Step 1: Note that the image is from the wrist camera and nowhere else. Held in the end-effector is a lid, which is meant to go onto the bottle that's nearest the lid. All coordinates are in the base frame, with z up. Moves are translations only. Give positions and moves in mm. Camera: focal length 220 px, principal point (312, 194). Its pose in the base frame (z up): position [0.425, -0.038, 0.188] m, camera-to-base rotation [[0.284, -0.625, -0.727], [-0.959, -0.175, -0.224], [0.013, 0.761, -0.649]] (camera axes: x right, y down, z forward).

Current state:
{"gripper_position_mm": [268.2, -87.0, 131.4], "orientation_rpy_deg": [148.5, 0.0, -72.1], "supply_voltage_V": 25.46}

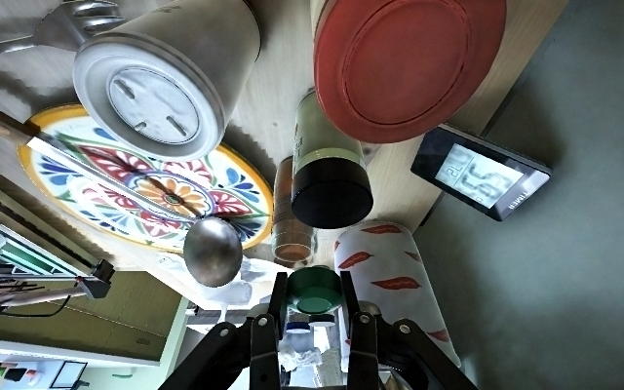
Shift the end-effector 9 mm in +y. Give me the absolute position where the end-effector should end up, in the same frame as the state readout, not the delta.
[268.2, -78.0, 131.4]
